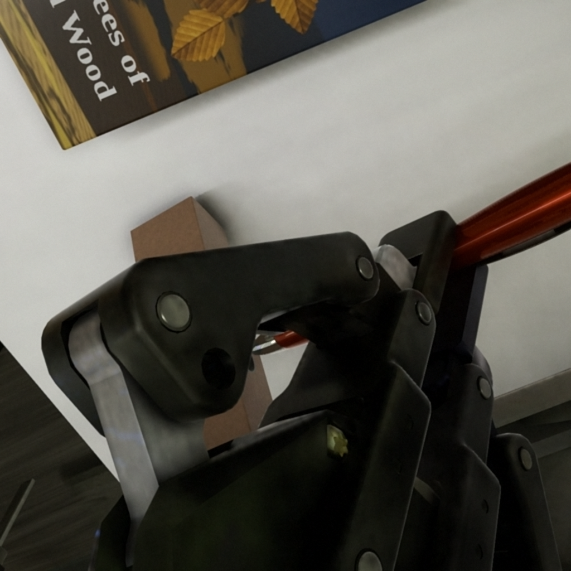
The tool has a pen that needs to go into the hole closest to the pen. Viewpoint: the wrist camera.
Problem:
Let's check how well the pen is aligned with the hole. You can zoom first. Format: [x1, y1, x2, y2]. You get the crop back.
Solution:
[200, 290, 310, 400]
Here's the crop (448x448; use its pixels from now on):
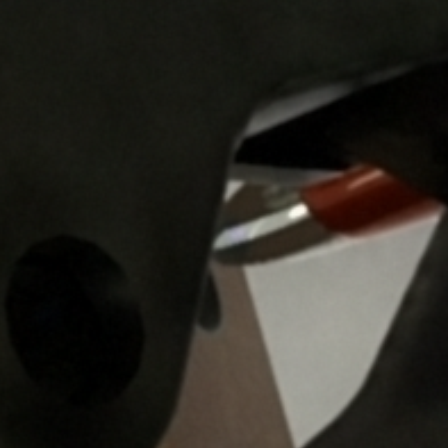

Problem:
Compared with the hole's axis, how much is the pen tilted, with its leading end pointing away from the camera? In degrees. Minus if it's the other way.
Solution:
+26

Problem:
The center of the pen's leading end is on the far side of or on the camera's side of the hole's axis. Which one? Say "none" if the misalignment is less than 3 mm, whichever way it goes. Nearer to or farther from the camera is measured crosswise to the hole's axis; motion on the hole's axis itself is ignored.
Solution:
none

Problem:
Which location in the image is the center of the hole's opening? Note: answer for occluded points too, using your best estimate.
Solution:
[183, 263]

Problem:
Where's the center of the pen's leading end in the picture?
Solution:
[218, 245]

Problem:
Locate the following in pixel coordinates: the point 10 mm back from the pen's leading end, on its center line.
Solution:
[296, 205]

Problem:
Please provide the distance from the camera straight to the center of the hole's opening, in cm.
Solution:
21.8 cm

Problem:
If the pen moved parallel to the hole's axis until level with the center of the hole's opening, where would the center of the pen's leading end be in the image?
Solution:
[180, 264]
